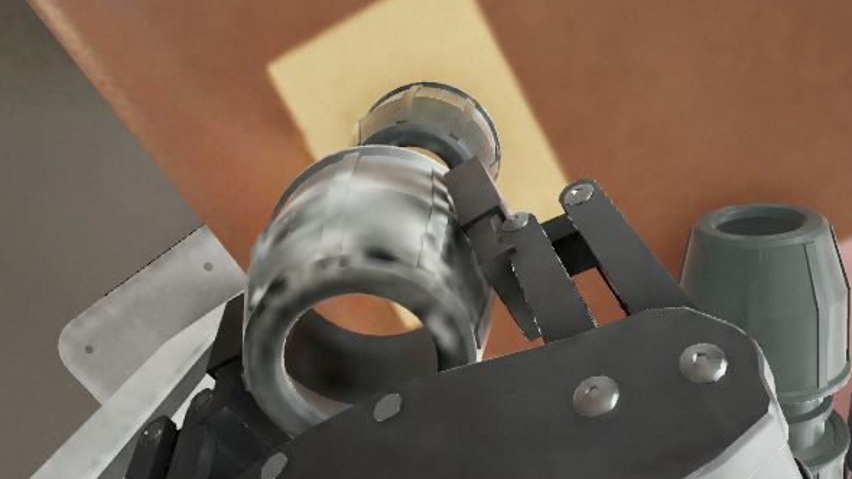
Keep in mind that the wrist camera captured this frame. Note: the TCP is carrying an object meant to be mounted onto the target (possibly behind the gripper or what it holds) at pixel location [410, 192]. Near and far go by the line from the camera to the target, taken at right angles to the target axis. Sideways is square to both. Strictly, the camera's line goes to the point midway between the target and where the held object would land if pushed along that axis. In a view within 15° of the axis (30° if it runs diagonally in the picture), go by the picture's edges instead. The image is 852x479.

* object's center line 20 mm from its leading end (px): (372, 292)
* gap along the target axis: 31.7 mm
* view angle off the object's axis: 22 degrees
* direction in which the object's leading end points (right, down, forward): [-0.02, -0.36, 0.93]
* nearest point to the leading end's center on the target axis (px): (392, 231)
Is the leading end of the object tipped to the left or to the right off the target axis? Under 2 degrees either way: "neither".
left
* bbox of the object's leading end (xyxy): [268, 144, 489, 348]
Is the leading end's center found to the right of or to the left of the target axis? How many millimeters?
0.5 mm left
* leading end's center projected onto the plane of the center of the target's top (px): (400, 210)
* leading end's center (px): (379, 252)
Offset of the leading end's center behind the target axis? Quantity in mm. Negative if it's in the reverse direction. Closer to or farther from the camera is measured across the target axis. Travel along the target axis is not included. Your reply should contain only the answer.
+5.6
